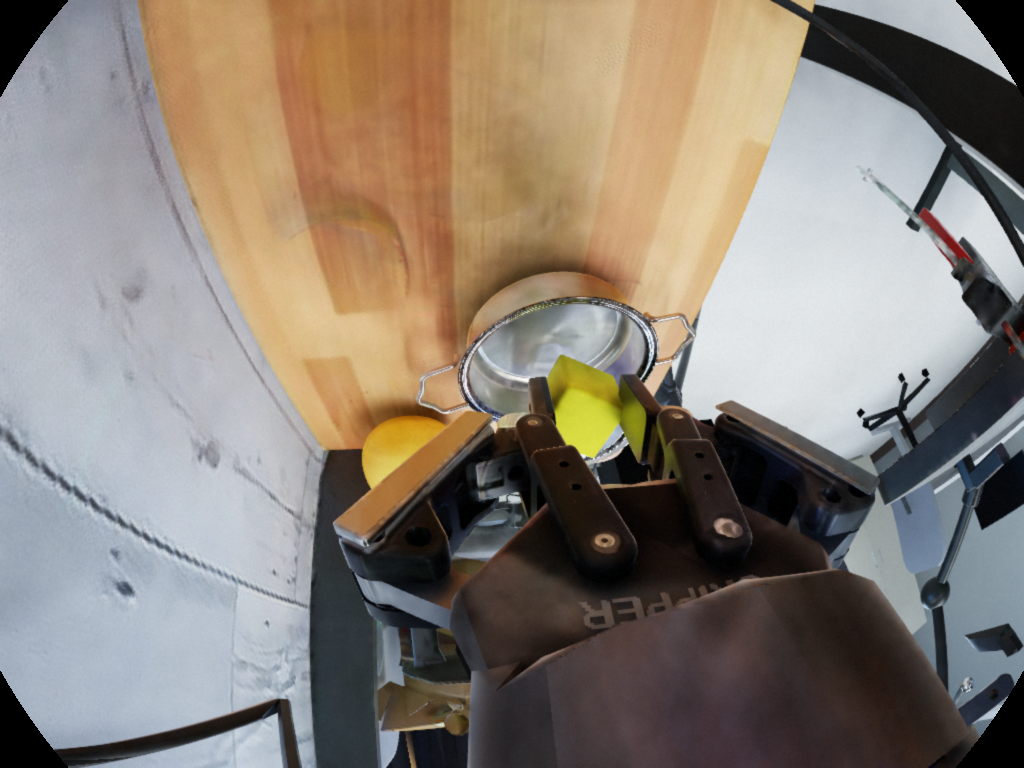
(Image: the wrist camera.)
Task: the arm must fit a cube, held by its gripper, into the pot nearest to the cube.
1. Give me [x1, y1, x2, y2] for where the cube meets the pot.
[430, 140, 780, 490]
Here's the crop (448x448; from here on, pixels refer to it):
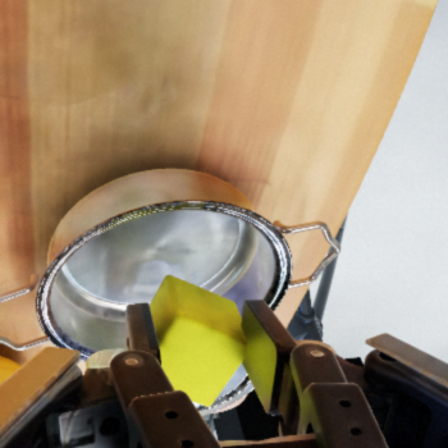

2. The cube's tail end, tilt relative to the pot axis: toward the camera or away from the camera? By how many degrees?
toward, 24 deg

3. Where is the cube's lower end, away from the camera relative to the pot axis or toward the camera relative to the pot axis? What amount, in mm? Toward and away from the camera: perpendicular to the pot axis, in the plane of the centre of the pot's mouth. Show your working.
Leading end at (183, 318), pot at (168, 301)
Gap along the axis ≈ 10.0 mm
Pushed straight in, it lands at (177, 297)
Its miss has a component of 1.1 px toward the camera
Scale that way ≈ 1.55 px/mm
Offset = 1.1 / 1.55 = 0.7 mm
Final answer: toward, 0.7 mm

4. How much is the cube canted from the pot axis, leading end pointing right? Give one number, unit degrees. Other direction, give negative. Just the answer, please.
0
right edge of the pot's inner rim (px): (288, 270)
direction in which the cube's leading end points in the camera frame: [0.00, -0.51, 0.86]
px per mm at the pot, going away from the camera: 1.5
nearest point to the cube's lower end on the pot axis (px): (173, 322)
